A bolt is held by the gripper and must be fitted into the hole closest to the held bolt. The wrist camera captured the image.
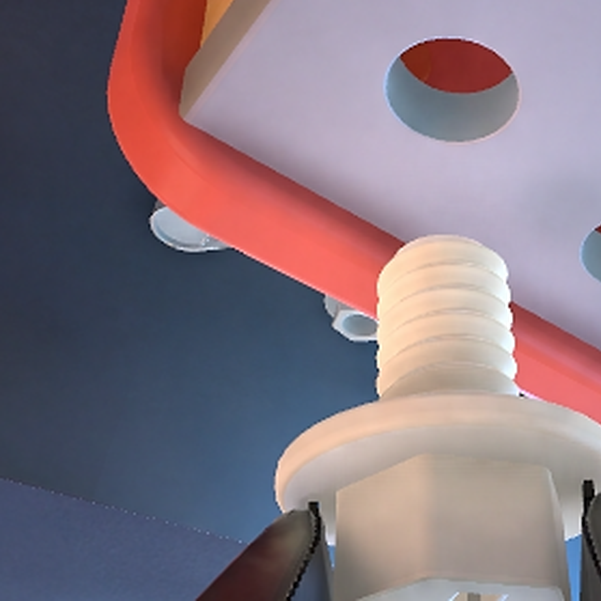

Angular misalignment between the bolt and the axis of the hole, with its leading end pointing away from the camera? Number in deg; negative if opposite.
-3
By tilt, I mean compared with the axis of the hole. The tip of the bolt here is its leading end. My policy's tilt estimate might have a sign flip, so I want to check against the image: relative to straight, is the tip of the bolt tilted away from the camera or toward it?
The tip is tilted toward the camera.
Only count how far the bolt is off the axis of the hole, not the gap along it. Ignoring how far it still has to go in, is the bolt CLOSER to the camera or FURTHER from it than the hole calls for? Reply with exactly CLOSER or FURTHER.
FURTHER
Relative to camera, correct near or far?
Near
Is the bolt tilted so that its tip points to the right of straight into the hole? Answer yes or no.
no
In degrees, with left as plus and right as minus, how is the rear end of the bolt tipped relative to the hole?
-7°
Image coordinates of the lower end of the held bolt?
(445, 264)
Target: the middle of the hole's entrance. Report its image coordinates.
(451, 93)
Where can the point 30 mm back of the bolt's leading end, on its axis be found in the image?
(457, 525)
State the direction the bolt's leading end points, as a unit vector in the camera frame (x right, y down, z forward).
[-0.03, -0.80, 0.60]
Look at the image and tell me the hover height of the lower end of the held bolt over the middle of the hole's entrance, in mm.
18.7 mm
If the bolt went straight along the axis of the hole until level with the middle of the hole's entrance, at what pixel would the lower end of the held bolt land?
(458, 147)
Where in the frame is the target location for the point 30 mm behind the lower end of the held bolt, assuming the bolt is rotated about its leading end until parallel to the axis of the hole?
(417, 517)
